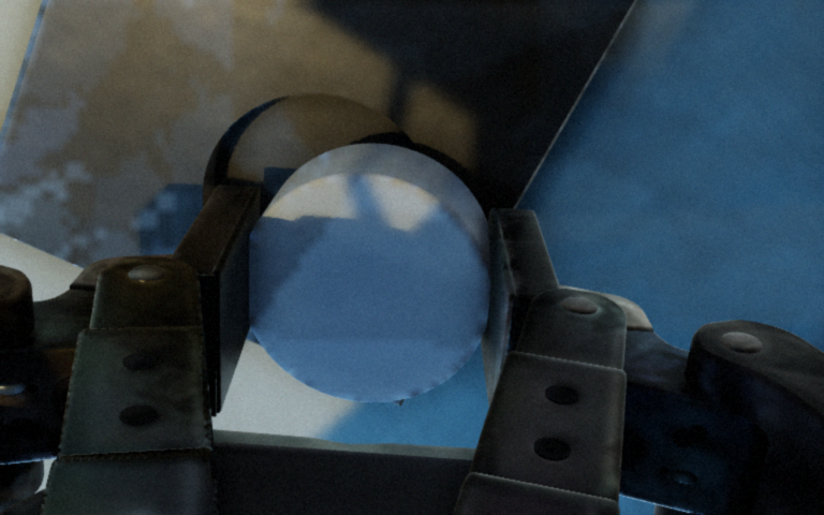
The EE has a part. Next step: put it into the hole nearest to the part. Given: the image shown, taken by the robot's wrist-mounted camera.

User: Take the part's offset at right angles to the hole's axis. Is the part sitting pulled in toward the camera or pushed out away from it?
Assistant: Pushed out away from the camera, 3.0 mm.

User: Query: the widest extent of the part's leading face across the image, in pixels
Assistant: 232 px

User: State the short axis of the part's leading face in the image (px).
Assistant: 211 px

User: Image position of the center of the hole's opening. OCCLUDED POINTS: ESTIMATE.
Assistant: [318, 207]

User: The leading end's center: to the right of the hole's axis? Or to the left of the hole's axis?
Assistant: Right

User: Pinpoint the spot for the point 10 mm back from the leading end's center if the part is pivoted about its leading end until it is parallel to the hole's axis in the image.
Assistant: [372, 282]

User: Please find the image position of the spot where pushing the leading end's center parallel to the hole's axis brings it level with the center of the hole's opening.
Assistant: [379, 238]

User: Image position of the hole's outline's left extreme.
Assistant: [203, 178]

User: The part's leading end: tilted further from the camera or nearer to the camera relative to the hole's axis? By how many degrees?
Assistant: Further, 1°

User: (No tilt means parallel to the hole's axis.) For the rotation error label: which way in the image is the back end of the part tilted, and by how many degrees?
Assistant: Left, 4°

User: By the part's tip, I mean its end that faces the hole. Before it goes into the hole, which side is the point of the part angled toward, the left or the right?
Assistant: It's angled toward the right.

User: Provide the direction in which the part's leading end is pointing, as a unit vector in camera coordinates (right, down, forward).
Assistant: [0.10, -0.39, 0.91]

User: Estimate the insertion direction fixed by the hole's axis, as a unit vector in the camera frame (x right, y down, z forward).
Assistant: [0.04, -0.43, 0.90]

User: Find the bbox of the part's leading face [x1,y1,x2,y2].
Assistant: [263, 143, 493, 357]

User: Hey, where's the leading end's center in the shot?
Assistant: [376, 255]

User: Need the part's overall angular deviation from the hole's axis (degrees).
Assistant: 4°
